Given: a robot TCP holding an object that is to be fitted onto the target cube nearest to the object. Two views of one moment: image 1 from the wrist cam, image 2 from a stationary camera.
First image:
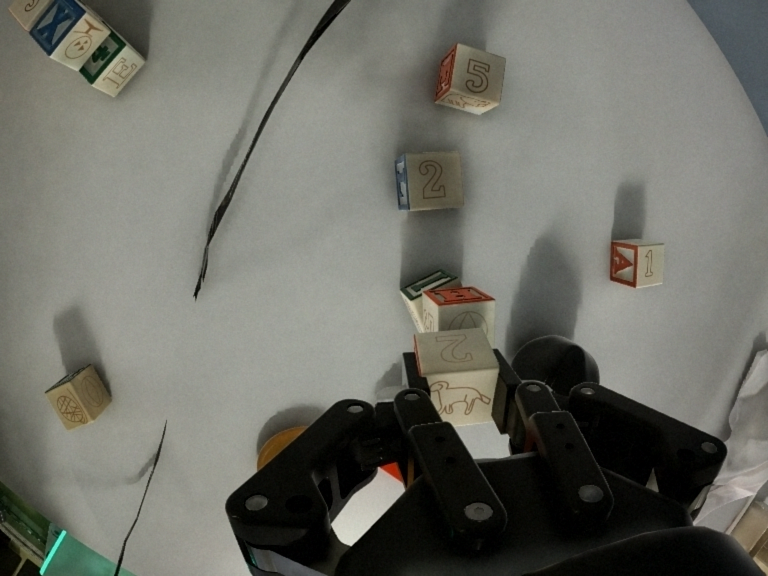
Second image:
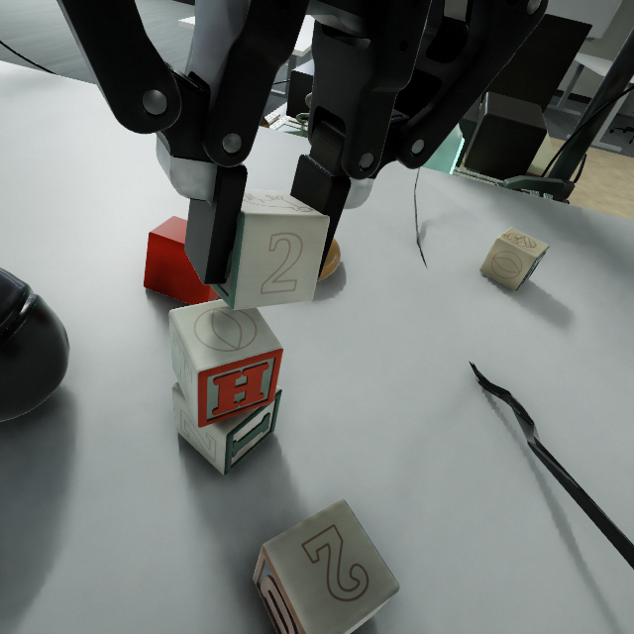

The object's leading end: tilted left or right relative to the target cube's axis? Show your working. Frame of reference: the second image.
Leading end at (254, 287)
30 mm back along its center line: (267, 201)
If it were straight, that would be at (262, 209)
The difference has a component of 4.3 px right
At about 3.27 px/mm, that's 4.3 / 3.27 = 1.3 mm
Its back end leans asin(1.3 / 30) = 2° that way, so its leading end points left
Answer: left
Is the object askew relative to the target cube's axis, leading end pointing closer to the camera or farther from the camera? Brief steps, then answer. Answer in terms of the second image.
Leading end at (254, 287)
30 mm back along its center line: (267, 201)
If it were straight, that would be at (262, 209)
The difference has a component of 11.2 px farther from the camera
At about 1.56 px/mm, that's 11.2 / 1.56 = 7.2 mm
Its back end leans asin(7.2 / 30) = 14° that way, so its leading end points closer to the camera
Answer: closer
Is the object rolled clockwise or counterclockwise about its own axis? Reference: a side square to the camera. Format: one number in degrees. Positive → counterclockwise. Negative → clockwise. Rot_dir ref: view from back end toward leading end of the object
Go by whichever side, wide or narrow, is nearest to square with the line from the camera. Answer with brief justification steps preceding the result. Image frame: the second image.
Across its leading end, its midline runs from (212, 290) to (291, 283)
Square to the camera, that would run from (209, 280) to (298, 293)
So it's rolled about 31° counterclockwise
Answer: +31
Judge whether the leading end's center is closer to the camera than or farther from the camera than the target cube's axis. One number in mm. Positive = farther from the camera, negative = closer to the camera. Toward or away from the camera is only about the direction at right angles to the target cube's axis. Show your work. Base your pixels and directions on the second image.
The second image: leading end at (254, 287), target cube at (225, 328)
The first image: leading end at (448, 357), target cube at (468, 332)
Let g be the gap along the axis, d the offset away from the second image's camera, and s the offset to the right in the second image
s ≈ 8.5 mm
In the second image it looks 14.7 mm out along the axis: 0.72 g + 0.7 d - 0.03 s = 14.7
In the first image it looks 14.4 mm across the axis (down is positive): 0.95 d + 0.32 s = 14.4
Solving: g = 8.8 mm, d = 12.3 mm
Answer: +12.3
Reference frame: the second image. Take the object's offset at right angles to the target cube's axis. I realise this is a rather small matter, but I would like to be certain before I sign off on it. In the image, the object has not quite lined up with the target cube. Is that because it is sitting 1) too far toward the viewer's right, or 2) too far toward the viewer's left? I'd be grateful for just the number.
1
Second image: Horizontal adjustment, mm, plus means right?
-8.5 mm
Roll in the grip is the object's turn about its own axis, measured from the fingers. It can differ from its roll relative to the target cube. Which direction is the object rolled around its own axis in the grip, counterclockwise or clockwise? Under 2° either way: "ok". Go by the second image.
counterclockwise
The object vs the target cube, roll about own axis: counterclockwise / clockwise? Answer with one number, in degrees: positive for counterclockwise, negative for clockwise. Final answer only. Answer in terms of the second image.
+2
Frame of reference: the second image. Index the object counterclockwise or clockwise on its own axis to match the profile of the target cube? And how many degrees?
clockwise, 2°
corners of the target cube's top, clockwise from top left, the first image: (437, 304), (496, 298), (495, 358), (438, 366)
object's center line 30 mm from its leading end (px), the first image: (460, 399)
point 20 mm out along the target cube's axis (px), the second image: (228, 281)
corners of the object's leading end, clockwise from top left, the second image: (195, 272), (271, 267), (313, 302), (231, 312)
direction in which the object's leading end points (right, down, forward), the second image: [-0.20, 0.87, 0.45]
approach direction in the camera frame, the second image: [-0.18, 0.73, 0.66]
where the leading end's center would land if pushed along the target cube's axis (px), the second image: (252, 306)
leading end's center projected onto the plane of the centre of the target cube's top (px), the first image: (442, 350)
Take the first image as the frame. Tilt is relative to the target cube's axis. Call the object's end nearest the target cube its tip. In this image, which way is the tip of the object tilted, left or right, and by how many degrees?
Right, 8 degrees
